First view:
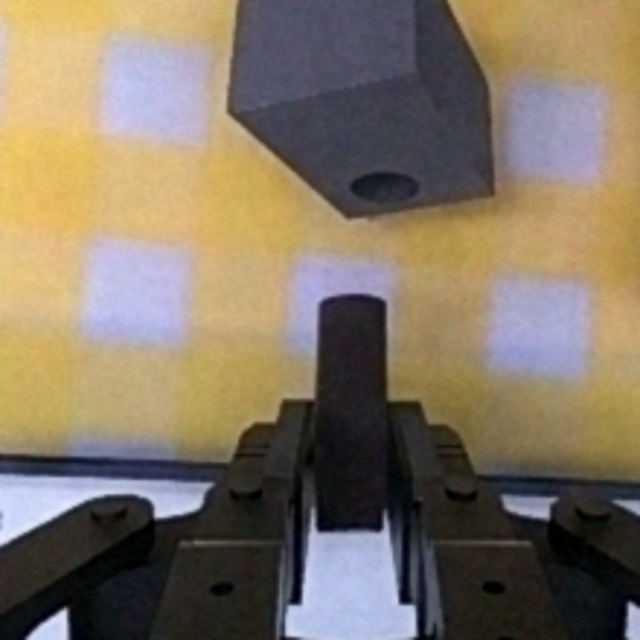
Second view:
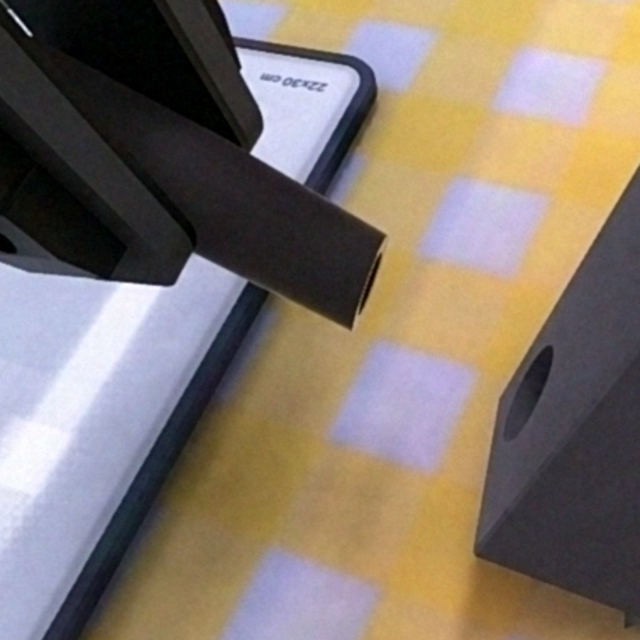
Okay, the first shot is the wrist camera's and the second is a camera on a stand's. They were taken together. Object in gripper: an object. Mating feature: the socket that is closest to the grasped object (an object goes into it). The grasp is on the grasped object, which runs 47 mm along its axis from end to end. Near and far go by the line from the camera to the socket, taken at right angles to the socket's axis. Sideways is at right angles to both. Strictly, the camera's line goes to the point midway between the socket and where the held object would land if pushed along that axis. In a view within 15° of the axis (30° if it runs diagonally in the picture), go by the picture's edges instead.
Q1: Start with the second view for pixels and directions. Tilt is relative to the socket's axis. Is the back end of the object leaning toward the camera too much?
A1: Yes
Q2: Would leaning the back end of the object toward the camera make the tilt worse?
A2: Yes
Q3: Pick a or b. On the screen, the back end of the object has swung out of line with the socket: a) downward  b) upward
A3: b
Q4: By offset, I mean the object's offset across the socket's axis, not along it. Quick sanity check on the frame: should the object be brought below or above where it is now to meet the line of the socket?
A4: Below
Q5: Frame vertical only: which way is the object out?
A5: Toward the top
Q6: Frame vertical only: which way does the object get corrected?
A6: Toward the bottom
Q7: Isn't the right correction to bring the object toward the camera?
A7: Yes
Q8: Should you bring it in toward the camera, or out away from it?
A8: In toward the camera
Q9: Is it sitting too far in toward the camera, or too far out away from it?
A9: Too far out away from it
